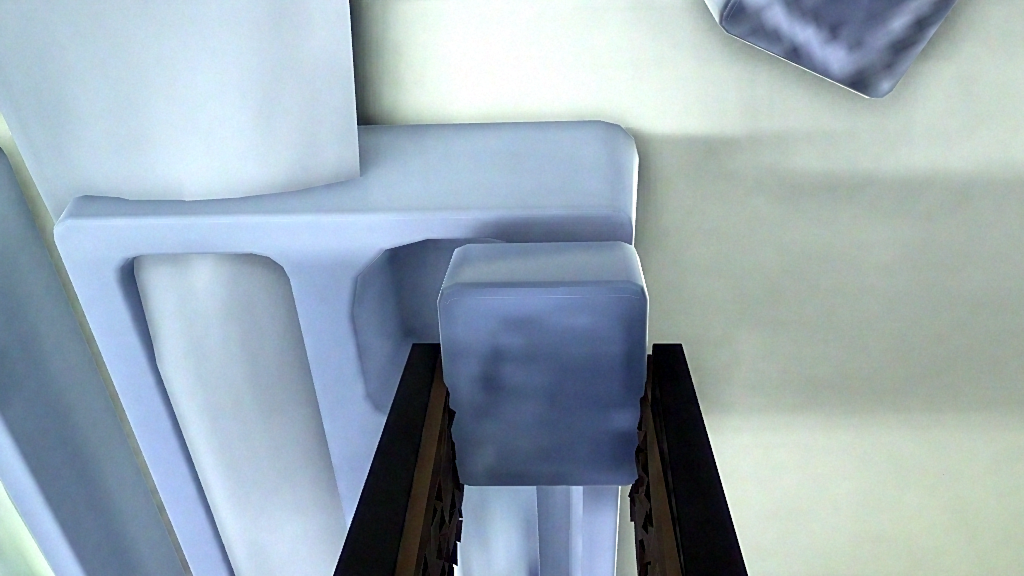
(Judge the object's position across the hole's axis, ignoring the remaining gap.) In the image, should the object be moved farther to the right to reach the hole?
No
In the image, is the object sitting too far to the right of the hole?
Yes
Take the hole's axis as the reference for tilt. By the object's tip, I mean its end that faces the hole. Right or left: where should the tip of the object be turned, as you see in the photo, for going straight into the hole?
left
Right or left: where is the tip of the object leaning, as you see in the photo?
right
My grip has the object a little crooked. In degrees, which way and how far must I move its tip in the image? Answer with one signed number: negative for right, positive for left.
2°
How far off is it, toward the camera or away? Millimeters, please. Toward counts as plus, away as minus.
+10.7 mm
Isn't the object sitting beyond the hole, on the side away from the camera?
No
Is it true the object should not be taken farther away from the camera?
No
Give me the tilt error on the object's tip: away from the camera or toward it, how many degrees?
Away from the camera, 11°
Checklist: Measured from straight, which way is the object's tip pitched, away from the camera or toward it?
The tip is pitched 11° away from the camera.
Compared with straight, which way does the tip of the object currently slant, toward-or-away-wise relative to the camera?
Away from the camera
